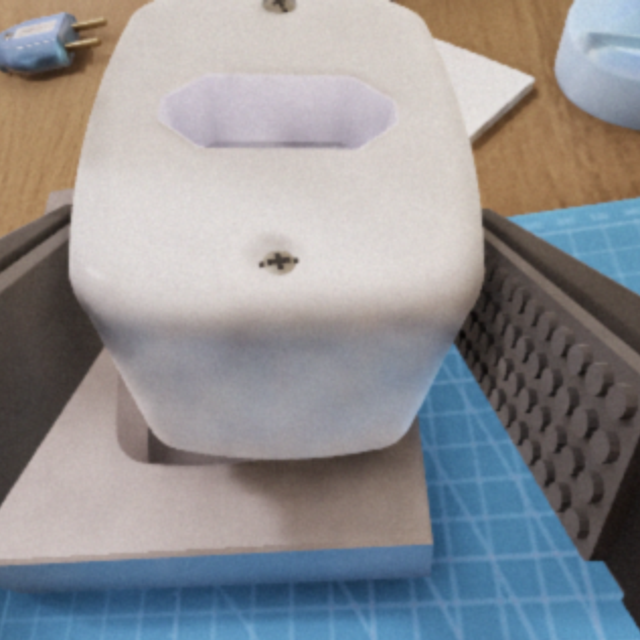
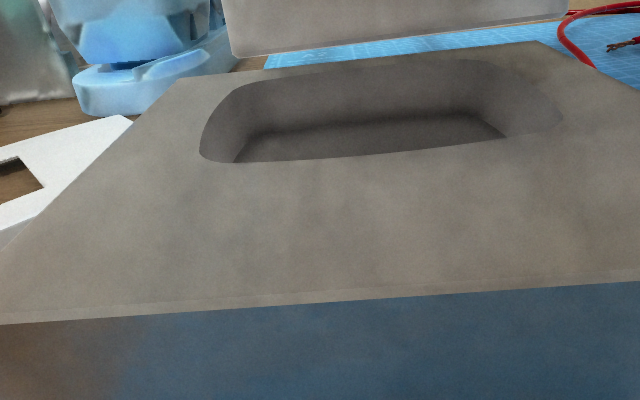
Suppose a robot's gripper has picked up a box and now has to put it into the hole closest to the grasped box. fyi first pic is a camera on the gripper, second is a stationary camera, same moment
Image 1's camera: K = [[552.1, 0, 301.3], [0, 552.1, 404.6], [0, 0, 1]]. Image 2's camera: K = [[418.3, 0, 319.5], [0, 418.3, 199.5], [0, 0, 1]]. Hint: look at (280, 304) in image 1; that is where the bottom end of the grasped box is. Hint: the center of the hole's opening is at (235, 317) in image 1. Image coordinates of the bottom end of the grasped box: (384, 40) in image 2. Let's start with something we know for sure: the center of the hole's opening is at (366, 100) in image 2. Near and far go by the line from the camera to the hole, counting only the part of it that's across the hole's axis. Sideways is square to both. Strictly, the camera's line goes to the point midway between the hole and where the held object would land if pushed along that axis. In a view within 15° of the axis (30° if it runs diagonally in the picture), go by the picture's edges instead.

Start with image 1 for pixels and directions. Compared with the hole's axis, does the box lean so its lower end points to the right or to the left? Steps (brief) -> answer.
Lower end at (280, 304)
30 mm back along its center line: (280, 199)
If it were straight, that would be at (245, 203)
The difference has a component of 33.4 px to the right
At about 5.38 px/mm, that's 33.4 / 5.38 = 6.2 mm
Its top leans asin(6.2 / 30) = 12° that way, so its lower end points to the left
Answer: left
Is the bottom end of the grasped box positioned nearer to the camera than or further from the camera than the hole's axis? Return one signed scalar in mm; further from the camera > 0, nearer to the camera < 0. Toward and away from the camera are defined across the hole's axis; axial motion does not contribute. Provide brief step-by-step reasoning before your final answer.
Image 1: lower end at (280, 304), hole at (235, 317)
Image 2: lower end at (384, 40), hole at (366, 100)
Let g be the gap along the axis, d the offset away from image 1's camera, and s the offset to the right in image 1
s ≈ 11.5 mm
In image 1 it looks -1.6 mm out along the axis: 0.66 g + 0.75 d - 0.04 s = -1.6
In image 2 it looks 15.4 mm out along the axis: 0.94 g - 0.13 d + 0.3 s = 15.4
Solving: g = 11.1 mm, d = -11.3 mm
Answer: -11.3
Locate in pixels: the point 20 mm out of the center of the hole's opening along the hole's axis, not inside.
(210, 264)
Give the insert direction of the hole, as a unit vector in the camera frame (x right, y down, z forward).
[0.19, 0.47, 0.86]
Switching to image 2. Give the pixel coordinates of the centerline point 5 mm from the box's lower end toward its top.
(383, 20)
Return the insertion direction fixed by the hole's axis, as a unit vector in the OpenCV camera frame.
[0.11, 0.84, 0.53]
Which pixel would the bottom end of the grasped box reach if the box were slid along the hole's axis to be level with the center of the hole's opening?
(385, 80)
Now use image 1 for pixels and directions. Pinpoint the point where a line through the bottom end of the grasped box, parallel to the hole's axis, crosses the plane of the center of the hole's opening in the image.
(290, 332)
